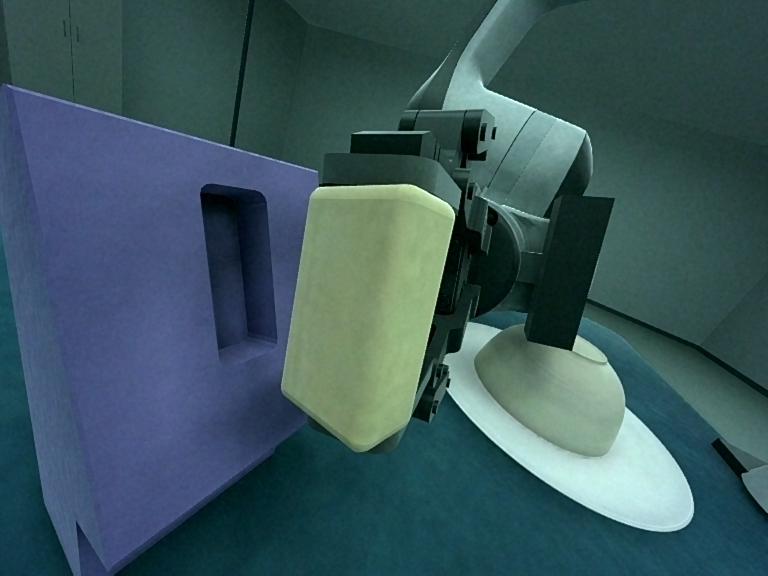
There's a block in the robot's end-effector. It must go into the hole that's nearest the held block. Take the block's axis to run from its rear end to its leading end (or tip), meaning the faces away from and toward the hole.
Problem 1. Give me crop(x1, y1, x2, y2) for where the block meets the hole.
crop(210, 120, 530, 440)
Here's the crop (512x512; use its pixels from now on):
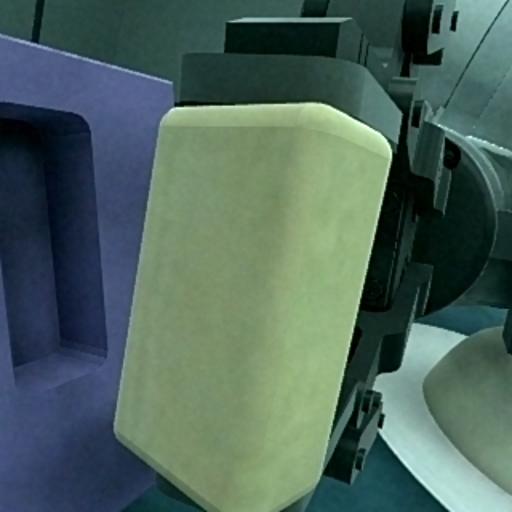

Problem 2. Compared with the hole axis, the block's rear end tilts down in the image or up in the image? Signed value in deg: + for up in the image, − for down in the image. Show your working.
Leading end at [177, 279]
20 mm back along its center line: [291, 325]
If it were straight, that would be at [309, 294]
The difference has a component of 31.7 px down in the image
At about 9.07 px/mm, that's 31.7 / 9.07 = 3.5 mm
Its rear end leans asin(3.5 / 20) = 10° that way, so its leading end points up in the image
So: -10

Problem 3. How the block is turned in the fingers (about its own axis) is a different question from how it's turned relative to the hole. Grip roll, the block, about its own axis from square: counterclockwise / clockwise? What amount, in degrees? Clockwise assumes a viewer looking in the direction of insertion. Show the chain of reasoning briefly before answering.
Across its leading end, its midline runs from [153, 423] to [203, 120]
Square in the fingers, that would run from [166, 418] to [189, 116]
So it's rolled about 6° clockwise
So: clockwise, 6 deg

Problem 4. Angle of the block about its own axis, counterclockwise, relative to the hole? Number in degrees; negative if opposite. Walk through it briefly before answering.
Across its leading end, its midline runs from [153, 423] to [203, 120]
Matched to the hole, that would run from [170, 416] to [185, 116]
So it's rolled about 8° clockwise
So: -8

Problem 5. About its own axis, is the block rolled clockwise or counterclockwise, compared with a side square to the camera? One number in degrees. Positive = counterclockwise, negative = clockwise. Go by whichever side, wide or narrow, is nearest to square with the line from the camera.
18

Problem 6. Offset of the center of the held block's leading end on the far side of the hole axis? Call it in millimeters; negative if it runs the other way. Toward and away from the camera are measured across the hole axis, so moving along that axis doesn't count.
0.6

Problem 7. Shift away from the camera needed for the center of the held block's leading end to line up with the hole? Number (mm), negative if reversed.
-0.6

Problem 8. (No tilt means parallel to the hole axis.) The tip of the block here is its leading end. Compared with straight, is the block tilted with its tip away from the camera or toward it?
It's tilted with its tip away from the camera.

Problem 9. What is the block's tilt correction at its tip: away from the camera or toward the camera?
The tip needs 8° toward the camera.

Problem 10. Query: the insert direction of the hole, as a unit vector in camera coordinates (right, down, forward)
[-0.86, -0.08, 0.51]

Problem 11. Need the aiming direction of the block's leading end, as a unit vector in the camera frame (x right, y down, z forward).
[-0.75, -0.24, 0.61]

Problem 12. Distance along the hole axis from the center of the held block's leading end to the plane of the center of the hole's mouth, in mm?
26.8 mm
